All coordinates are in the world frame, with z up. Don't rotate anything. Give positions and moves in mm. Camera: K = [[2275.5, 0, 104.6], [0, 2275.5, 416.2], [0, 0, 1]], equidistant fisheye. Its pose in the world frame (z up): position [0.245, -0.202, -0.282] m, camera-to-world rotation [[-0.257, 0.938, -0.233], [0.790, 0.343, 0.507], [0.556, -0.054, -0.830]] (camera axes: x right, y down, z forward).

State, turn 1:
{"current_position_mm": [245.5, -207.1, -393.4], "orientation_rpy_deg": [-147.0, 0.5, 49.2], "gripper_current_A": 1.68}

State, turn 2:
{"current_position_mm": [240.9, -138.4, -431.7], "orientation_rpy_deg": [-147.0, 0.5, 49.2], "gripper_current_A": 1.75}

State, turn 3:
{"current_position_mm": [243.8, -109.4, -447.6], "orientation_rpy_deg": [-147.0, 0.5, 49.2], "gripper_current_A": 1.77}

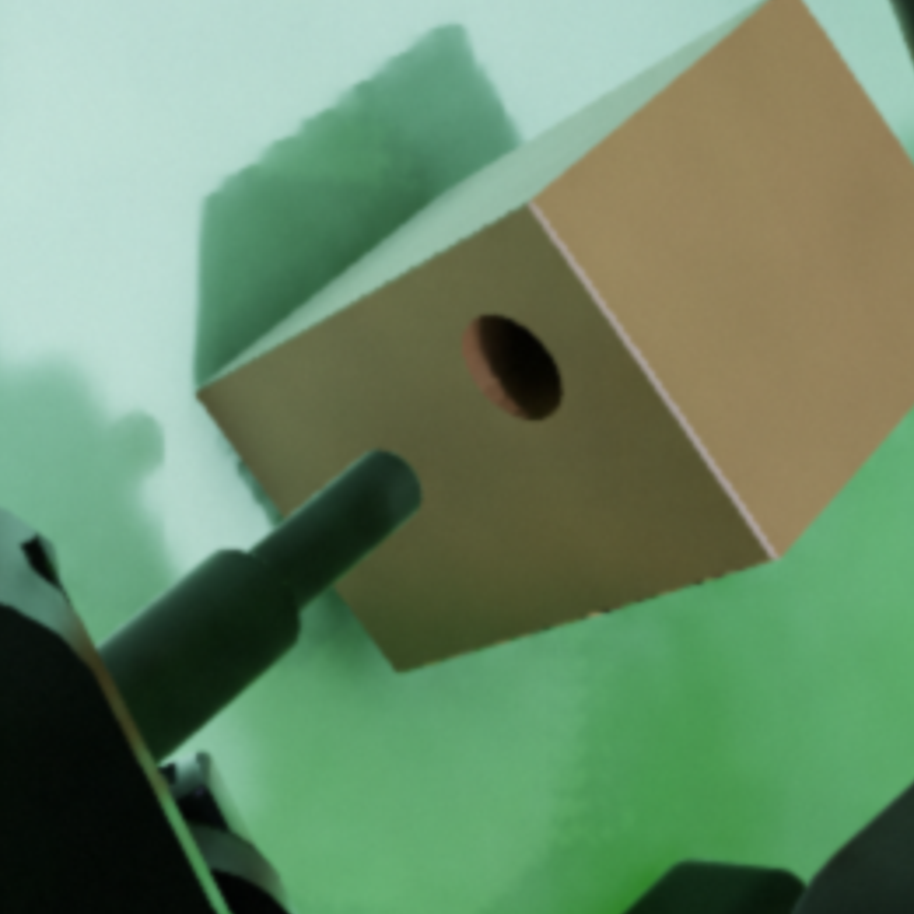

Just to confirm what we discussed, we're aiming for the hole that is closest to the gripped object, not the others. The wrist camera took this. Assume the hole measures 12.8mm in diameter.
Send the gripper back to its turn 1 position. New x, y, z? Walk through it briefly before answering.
Now at [243.8, -109.4, -447.6]
Move by [1.7, -97.7, 54.2]
x: 243.8 + 1.7 = 245.5
y: -109.4 - 97.7 = -207.1
z: -447.6 + 54.2 = -393.4
=> [245.5, -207.1, -393.4]
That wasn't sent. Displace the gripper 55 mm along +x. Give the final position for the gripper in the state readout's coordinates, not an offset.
[298.8, -109.4, -447.6]
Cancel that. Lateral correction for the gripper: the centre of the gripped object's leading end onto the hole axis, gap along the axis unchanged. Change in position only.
[-0.8, -1.0, 1.6]
